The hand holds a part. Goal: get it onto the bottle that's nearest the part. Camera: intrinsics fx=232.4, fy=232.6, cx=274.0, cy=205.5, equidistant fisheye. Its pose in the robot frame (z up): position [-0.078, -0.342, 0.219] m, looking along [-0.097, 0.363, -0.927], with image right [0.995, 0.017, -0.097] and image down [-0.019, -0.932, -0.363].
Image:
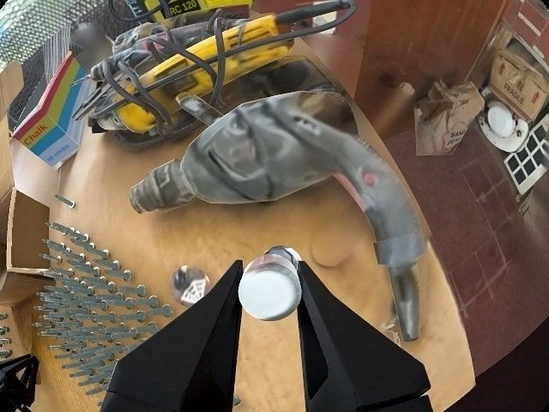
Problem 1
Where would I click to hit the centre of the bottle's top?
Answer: (277, 262)

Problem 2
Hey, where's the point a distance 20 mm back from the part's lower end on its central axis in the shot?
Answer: (269, 294)

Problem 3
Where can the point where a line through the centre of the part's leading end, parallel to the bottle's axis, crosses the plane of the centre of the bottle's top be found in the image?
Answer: (277, 283)

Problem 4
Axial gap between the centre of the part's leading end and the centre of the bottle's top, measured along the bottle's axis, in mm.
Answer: Unclear when looking along the axis: about 32 to 49 mm. A look from the side would settle it.

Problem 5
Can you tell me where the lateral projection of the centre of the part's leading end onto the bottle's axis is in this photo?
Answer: (271, 252)

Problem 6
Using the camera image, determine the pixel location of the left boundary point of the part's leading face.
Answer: (242, 281)

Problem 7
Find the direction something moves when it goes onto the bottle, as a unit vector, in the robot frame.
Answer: [0.00, 0.00, -1.00]

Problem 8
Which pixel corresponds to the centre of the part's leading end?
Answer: (270, 280)

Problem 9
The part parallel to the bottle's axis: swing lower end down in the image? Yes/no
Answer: yes

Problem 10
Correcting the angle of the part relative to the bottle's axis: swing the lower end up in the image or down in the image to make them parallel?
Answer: down

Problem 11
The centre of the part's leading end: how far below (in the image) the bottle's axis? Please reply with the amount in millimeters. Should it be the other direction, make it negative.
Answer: 13.9

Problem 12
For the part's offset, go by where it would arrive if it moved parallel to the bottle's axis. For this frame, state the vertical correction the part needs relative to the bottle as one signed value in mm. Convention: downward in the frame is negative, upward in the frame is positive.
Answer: +13.9 mm

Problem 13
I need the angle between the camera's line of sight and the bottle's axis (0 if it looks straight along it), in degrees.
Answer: 9°

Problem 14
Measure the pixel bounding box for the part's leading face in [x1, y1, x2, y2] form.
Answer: [242, 253, 298, 305]

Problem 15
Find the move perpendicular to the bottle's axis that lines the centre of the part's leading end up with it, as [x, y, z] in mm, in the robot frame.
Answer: [0.2, 13.9, 0.0]

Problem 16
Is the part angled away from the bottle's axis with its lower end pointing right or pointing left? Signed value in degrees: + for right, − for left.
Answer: -6

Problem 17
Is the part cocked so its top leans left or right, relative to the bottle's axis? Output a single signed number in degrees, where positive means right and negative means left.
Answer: 6

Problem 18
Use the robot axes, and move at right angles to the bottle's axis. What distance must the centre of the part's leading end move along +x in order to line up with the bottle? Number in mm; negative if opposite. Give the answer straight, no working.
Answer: 0.2

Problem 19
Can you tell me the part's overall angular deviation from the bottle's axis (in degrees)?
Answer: 21°
